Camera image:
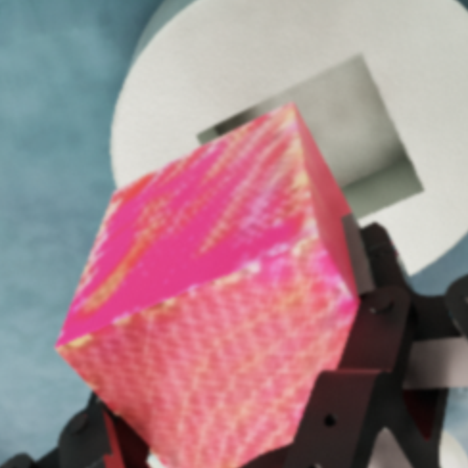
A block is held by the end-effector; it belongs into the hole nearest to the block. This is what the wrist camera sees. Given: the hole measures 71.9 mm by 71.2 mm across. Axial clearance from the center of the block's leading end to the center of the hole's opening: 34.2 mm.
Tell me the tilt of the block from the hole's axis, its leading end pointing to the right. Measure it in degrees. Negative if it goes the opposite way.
1
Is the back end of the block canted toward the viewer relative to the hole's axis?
yes
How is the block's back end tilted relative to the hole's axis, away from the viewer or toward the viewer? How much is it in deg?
5 deg toward
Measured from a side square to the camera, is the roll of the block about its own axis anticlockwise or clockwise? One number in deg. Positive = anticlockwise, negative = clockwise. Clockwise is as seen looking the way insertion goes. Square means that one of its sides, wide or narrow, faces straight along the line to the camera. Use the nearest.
27
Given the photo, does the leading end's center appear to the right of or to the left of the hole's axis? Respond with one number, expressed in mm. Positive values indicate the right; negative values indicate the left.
-27.6
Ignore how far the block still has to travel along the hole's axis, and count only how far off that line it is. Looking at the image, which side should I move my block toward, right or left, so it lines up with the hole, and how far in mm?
Right, 27.6 mm
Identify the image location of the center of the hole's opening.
[315, 163]
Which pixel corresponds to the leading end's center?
[249, 223]
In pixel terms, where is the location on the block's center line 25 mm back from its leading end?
[250, 270]
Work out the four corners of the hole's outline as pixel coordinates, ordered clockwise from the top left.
[192, 134], [362, 51], [427, 190], [276, 255]
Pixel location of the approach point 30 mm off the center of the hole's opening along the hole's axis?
[326, 210]
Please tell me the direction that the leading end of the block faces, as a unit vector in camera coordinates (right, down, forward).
[-0.03, -0.43, 0.90]
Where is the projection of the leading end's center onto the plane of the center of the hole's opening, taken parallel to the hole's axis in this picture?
[246, 168]
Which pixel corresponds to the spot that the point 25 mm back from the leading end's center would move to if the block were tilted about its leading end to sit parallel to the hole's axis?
[252, 275]
